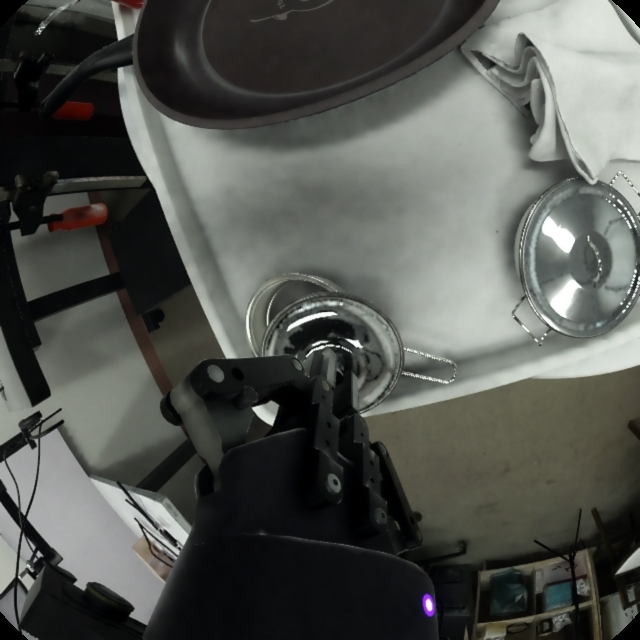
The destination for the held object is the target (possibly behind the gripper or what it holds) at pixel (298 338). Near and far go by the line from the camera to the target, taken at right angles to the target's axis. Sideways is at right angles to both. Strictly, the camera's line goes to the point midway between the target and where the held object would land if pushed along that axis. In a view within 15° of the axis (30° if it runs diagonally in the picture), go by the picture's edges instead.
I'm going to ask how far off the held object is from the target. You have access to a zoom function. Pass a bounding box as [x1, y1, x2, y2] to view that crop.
[130, 180, 450, 500]
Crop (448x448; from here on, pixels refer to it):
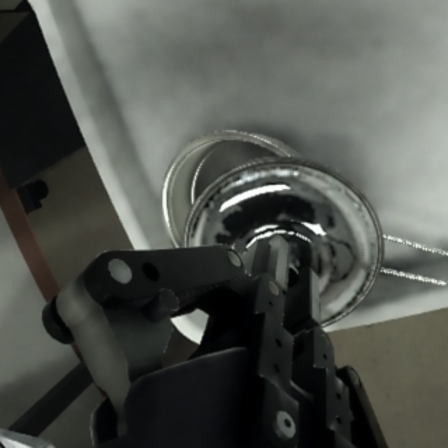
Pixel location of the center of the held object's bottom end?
(282, 254)
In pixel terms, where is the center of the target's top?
(236, 221)
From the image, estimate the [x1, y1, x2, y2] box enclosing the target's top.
[159, 131, 325, 299]
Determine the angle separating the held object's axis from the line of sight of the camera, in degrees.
30°
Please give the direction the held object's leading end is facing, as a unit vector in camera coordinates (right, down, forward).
[0.08, -0.37, 0.92]
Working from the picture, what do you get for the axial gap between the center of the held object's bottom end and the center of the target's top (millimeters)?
23.2 mm
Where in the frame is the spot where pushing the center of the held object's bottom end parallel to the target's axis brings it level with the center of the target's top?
(296, 233)
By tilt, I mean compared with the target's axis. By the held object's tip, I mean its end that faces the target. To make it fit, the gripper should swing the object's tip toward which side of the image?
Right
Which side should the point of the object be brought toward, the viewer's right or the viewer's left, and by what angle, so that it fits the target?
The viewer's right, 13°
